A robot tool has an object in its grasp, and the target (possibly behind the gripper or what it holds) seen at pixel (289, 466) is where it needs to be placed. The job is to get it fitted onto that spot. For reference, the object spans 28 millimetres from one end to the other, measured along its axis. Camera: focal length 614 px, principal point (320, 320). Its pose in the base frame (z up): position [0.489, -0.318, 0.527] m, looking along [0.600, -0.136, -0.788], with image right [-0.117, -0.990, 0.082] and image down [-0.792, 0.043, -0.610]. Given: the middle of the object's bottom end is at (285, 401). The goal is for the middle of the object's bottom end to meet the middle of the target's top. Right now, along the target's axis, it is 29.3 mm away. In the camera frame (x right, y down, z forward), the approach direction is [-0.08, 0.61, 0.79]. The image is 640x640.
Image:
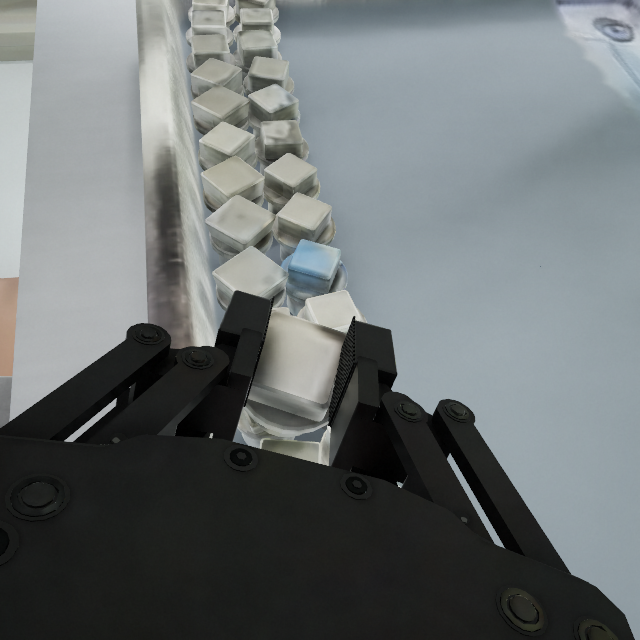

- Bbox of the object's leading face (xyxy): [247, 366, 322, 438]
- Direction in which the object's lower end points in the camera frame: [-0.15, 0.47, 0.87]
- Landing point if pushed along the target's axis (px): (281, 451)
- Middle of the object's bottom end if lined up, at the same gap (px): (294, 418)
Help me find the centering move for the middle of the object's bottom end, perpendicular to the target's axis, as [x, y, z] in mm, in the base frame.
[-5.0, -1.9, 0.0]
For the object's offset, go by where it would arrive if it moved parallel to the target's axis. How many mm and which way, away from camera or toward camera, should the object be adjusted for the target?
4.6 mm toward the camera.
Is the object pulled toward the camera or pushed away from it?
pushed
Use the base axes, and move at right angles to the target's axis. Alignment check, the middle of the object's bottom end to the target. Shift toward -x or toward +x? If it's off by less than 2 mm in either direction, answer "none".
-x
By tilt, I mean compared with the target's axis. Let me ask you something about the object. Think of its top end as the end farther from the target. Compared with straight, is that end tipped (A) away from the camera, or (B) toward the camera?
B
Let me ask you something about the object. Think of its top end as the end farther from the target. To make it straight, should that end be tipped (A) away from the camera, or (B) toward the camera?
A
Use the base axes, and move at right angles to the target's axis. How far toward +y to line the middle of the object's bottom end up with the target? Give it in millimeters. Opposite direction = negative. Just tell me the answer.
-1.9
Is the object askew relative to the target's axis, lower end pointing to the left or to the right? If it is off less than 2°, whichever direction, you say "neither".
Left
